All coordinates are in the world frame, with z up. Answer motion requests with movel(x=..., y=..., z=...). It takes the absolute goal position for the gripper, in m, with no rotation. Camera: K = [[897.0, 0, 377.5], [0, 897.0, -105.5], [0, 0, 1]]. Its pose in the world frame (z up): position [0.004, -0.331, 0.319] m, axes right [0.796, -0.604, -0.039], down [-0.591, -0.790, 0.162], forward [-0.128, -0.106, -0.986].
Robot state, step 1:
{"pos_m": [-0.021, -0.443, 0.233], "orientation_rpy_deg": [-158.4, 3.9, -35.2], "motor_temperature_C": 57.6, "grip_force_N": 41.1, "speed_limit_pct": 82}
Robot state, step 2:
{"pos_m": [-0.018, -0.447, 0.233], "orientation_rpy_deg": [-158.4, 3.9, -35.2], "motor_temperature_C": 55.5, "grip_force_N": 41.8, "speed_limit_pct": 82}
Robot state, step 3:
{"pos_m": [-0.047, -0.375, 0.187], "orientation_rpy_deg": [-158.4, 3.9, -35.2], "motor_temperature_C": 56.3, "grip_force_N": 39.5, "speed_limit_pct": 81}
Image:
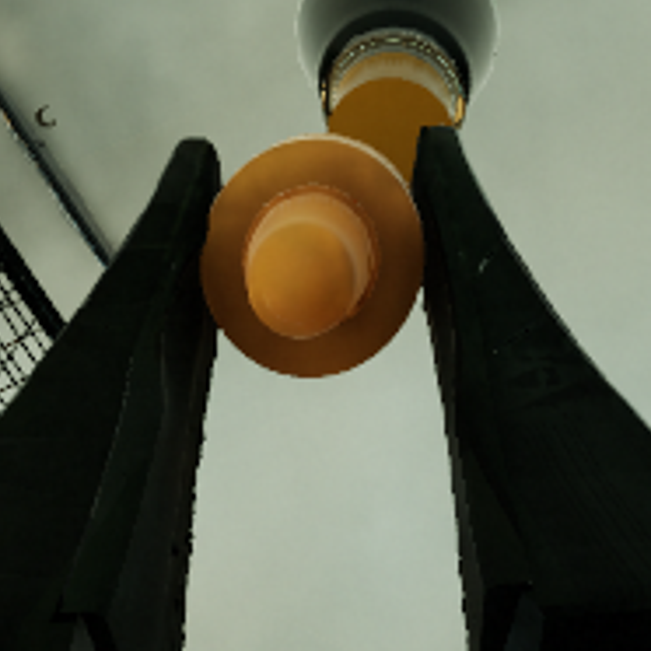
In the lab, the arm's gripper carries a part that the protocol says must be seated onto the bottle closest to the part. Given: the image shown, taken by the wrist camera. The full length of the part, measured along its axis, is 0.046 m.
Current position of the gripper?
[-0.047, -0.375, 0.187]
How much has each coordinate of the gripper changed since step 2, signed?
[-0.029, 0.072, -0.046]
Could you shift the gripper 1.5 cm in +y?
movel(x=-0.047, y=-0.360, z=0.187)
